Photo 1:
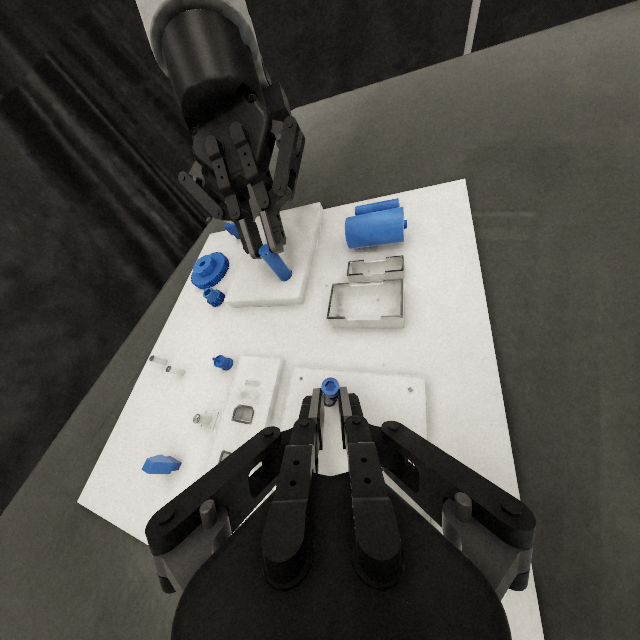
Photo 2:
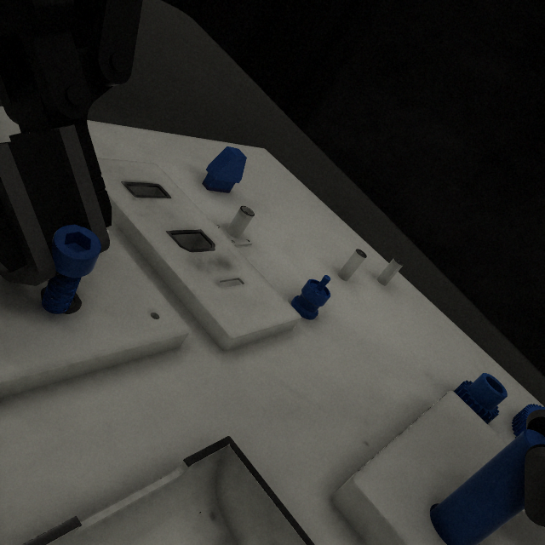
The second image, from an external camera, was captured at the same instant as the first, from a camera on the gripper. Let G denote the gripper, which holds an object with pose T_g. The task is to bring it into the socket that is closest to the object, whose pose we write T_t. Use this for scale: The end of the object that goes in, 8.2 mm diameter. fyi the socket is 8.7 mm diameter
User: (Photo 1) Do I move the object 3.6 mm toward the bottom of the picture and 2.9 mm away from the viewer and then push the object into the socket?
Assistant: Not yet. Swing the object's rear end 9° toward the bottom of the picture and 8° away from the viewer, pivoting on its leading end. Then make that move, and slide it straight in.
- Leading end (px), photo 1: (333, 395)
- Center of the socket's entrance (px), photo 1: (329, 398)
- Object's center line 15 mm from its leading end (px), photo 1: (331, 390)
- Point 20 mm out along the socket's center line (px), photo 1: (320, 394)
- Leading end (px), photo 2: (55, 303)
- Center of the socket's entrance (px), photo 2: (61, 298)
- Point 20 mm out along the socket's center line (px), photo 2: (84, 250)
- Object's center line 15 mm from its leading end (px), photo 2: (67, 272)
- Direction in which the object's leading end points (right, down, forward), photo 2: [-0.47, 0.63, 0.62]
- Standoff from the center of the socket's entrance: 1.2 mm
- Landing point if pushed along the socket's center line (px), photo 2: (54, 306)
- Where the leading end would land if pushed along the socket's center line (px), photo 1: (334, 396)
